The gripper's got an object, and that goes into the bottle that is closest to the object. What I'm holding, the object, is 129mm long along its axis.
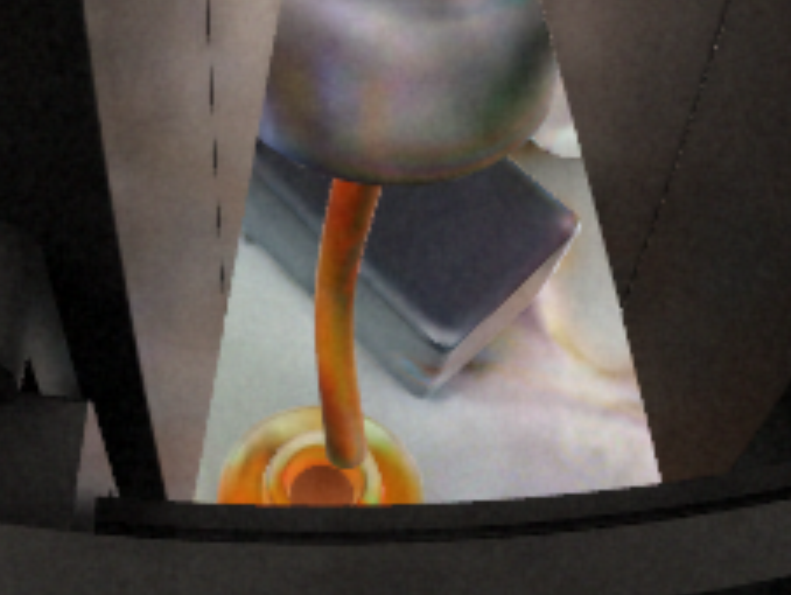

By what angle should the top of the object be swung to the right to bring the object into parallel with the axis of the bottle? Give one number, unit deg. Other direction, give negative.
0
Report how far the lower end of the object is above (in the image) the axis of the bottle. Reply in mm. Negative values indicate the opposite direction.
0
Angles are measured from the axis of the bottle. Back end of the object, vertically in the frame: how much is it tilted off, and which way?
17°, up
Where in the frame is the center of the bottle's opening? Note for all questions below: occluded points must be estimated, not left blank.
(324, 479)
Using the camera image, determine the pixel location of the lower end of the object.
(346, 454)
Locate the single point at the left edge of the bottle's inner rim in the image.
(283, 478)
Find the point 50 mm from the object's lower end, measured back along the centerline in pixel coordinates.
(361, 275)
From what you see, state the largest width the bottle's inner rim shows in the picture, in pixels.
81 px
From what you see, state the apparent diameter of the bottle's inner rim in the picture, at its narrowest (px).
72 px
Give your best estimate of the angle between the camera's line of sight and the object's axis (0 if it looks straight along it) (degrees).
30°
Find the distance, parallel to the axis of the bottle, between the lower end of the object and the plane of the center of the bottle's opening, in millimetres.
Can't tell exactly when looking along the axis: probably 18 to 41 mm. A look from the side would help.
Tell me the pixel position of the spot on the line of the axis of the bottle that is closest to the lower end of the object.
(328, 453)
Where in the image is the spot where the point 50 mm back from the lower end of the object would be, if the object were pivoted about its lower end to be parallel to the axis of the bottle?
(364, 373)
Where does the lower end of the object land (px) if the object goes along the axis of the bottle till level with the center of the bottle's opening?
(340, 481)
